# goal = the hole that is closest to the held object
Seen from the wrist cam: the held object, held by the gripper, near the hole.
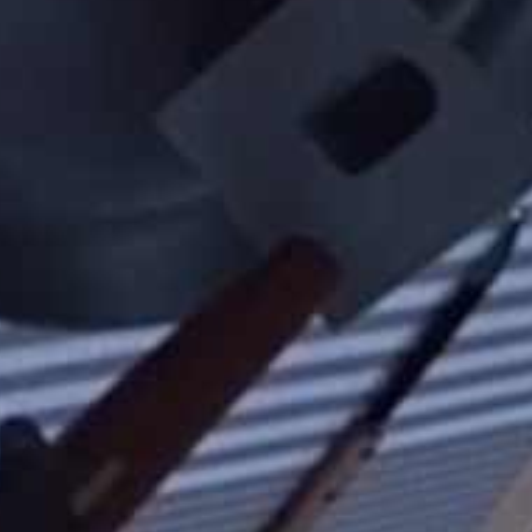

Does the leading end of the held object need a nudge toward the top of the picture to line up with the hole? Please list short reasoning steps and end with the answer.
Leading end at x=294, y=275, hole at x=369, y=110
Gap along the axis ≈ 9.5 mm
Pushed straight in, it lands at x=303, y=266
Its miss has a component of 159.1 px toward the bottom of the picture
Scale that way ≈ 6.37 px/mm
Offset = 159.1 / 6.37 = 25.0 mm
So: Yes
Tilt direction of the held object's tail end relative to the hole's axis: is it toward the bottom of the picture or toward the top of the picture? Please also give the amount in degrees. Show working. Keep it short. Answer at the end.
Leading end at x=294, y=275
50 mm back along its center line: x=123, y=443
If it were straight, that would be at x=222, y=342
The difference has a component of 124.0 px toward the bottom of the picture
At about 8.95 px/mm, that's 124.0 / 8.95 = 13.9 mm
Its tail end leans asin(13.9 / 50) = 16° that way, so its leading end points toward the top of the picture
So: Down, 16°
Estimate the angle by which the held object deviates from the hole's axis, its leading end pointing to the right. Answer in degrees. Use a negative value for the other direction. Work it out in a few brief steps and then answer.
Leading end at x=294, y=275
50 mm back along its center line: x=123, y=443
If it were straight, that would be at x=222, y=342
The difference has a component of 110.7 px to the left
At about 8.74 px/mm, that's 110.7 / 8.74 = 12.7 mm
Its tail end leans asin(12.7 / 50) = 15° that way, so its leading end points to the right
So: +15
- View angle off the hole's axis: 5°
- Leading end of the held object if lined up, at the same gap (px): x=363, y=111
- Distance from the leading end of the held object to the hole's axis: 27.1 mm
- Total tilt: 22°
